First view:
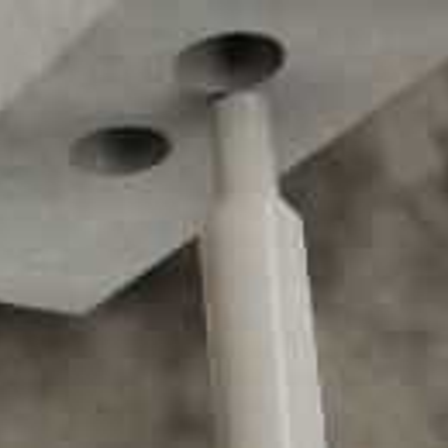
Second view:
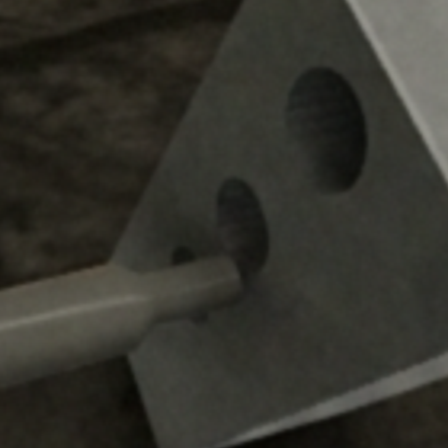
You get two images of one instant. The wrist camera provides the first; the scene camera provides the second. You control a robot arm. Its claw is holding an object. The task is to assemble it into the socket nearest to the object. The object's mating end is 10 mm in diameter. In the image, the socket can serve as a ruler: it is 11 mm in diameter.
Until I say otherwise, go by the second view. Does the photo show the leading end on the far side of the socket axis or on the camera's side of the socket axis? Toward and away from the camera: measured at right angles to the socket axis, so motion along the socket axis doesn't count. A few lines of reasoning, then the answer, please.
The second view: leading end at (229, 279), socket at (240, 226)
The first view: leading end at (238, 107), socket at (227, 63)
Let g be the gap along the axis, d the offset away from the second view's camera, and s the offset downward in the second view
s ≈ 5.5 mm
In the second view it looks 2.6 mm out along the axis: 0.89 g + 0.46 d - 0.02 s = 2.6
In the first view it looks 0.6 mm across the axis (right is positive): -0.84 d + 0.55 s = 0.6
Solving: g = 1.6 mm, d = 2.9 mm
So: far side
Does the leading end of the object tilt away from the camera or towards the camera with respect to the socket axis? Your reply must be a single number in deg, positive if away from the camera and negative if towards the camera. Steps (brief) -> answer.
Leading end at (229, 279)
20 mm back along its center line: (61, 322)
If it were straight, that would be at (61, 321)
The difference has a component of 0.6 px away from the camera
At about 1.93 px/mm, that's 0.6 / 1.93 = 0.3 mm
Its back end leans asin(0.3 / 20) = 1° that way, so its leading end points towards the camera
So: -1
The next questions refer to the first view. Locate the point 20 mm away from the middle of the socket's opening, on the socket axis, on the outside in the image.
(248, 252)
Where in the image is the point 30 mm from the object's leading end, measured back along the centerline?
(265, 389)
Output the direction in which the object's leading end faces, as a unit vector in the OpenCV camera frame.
[-0.05, -0.97, 0.23]
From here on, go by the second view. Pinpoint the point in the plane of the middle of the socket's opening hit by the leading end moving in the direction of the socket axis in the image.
(241, 276)
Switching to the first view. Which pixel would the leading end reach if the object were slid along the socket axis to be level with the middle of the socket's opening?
(236, 94)
